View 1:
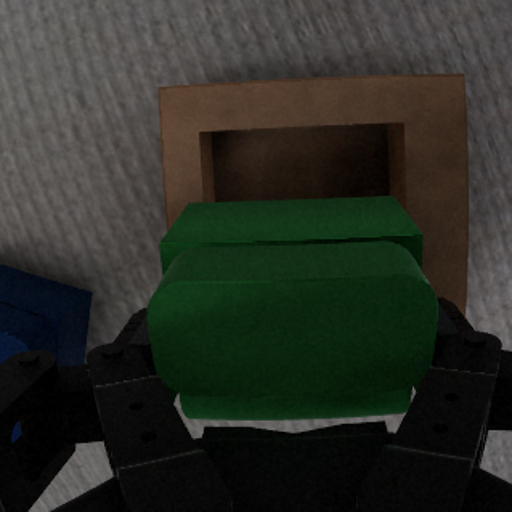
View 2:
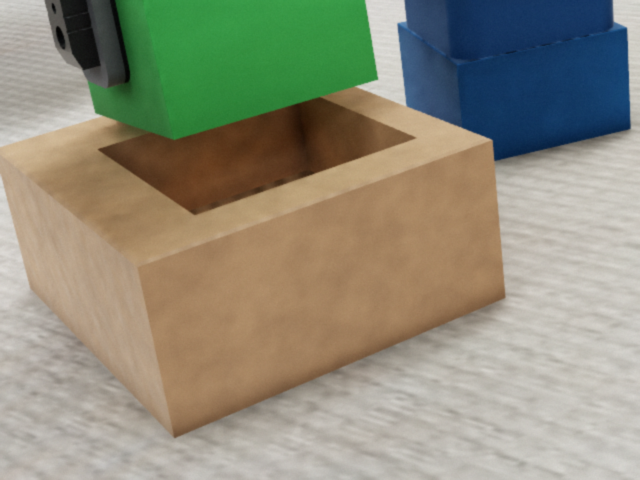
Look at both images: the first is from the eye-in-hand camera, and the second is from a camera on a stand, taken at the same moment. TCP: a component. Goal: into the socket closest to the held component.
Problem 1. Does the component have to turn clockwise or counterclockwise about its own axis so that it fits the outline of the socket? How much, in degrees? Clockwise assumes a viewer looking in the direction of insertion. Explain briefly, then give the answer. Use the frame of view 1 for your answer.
Across its leading end, its midline runs from (196, 296) to (391, 290)
Matched to the socket, that would run from (196, 296) to (391, 289)
So it's rolled about 1° clockwise
So: counterclockwise, 1 degree

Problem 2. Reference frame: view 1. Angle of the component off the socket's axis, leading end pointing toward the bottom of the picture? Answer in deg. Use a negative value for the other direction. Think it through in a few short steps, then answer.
Leading end at (293, 294)
50 mm back along its center line: (294, 385)
If it were straight, that would be at (297, 363)
The difference has a component of 22.8 px toward the bottom of the picture
At about 3.8 px/mm, that's 22.8 / 3.8 = 6.0 mm
Its back end leans asin(6.0 / 50) = 7° that way, so its leading end points toward the top of the picture
So: -7

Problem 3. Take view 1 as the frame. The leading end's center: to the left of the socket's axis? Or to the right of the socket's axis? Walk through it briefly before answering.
Leading end at (293, 294), socket at (306, 229)
Gap along the axis ≈ 7.9 mm
Pushed straight in, it lands at (293, 287)
Its miss has a component of 12.7 px left
Scale that way ≈ 3.04 px/mm
Offset = 12.7 / 3.04 = 4.2 mm
So: left

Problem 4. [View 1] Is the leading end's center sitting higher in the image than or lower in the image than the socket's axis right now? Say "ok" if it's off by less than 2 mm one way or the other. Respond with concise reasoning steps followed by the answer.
Leading end at (293, 294), socket at (306, 229)
Gap along the axis ≈ 7.9 mm
Pushed straight in, it lands at (293, 287)
Its miss has a component of 58.2 px toward the bottom of the picture
Scale that way ≈ 2.94 px/mm
Offset = 58.2 / 2.94 = 19.8 mm
So: lower

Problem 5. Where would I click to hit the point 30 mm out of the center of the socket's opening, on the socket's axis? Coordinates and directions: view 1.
(311, 250)

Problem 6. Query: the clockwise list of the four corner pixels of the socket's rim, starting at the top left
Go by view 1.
(199, 131), (404, 122), (406, 317), (212, 327)

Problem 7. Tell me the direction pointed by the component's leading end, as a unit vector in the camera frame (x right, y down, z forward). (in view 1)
[0.05, -0.19, 0.98]

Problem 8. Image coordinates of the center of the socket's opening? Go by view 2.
(251, 143)

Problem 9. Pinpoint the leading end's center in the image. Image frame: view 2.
(231, 96)

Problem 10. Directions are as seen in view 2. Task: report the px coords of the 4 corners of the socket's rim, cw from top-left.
(96, 149), (296, 87), (417, 138), (194, 215)

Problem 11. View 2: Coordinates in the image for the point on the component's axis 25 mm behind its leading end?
(213, 11)

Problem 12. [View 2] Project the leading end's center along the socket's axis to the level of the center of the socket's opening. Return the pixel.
(235, 122)

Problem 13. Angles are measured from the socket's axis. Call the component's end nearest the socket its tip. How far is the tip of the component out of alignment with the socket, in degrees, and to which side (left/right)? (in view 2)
2 degrees, right

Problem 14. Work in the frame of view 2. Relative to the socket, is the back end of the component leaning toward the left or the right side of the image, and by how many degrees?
Toward the left side, 2 degrees
